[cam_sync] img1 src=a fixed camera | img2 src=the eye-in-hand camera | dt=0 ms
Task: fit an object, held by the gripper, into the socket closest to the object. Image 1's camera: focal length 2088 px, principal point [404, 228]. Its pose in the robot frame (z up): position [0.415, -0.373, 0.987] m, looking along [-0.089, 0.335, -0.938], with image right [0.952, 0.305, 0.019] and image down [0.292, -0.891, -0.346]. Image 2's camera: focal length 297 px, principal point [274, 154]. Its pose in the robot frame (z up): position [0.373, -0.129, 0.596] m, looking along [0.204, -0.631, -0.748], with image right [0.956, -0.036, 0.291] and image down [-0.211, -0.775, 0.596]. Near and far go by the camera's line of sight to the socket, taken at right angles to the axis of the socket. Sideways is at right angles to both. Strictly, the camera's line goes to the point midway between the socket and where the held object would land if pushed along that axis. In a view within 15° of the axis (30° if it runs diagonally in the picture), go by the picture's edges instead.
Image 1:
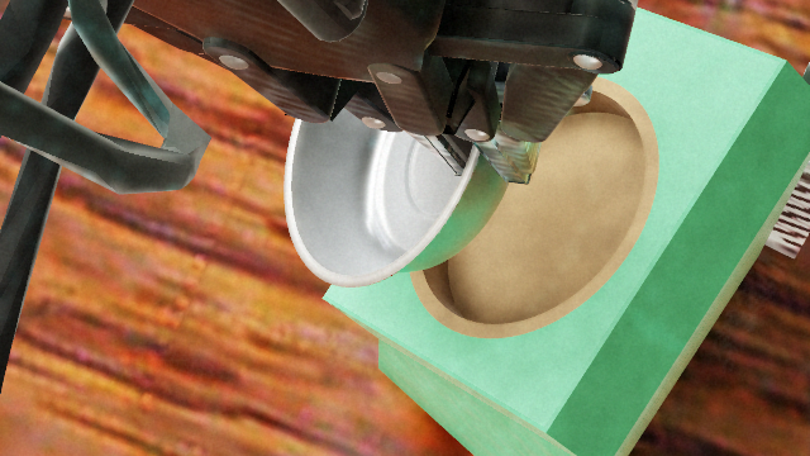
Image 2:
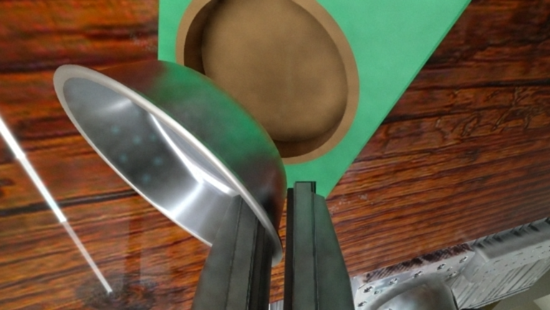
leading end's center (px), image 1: [449, 157]
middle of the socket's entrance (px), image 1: [528, 203]
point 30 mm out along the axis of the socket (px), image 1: [462, 146]
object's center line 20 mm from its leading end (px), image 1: [386, 133]
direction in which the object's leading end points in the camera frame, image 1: [0.76, 0.27, 0.59]
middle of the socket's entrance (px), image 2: [259, 87]
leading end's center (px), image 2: [214, 137]
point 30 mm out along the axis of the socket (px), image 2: [220, 129]
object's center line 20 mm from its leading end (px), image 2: [170, 182]
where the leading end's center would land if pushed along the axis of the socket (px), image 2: [253, 94]
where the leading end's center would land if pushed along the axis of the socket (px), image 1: [516, 215]

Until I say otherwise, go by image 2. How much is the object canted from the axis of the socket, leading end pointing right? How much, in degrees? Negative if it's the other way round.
+1

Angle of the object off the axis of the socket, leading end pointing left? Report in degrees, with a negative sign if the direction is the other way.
-1

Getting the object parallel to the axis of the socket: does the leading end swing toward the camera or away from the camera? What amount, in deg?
away, 15°

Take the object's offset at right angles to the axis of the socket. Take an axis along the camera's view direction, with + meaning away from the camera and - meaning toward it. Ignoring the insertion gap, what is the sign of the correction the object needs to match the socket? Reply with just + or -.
-

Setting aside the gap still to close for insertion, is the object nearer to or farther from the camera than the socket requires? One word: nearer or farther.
farther

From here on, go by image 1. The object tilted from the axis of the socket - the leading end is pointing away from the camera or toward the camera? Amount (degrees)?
toward, 4°
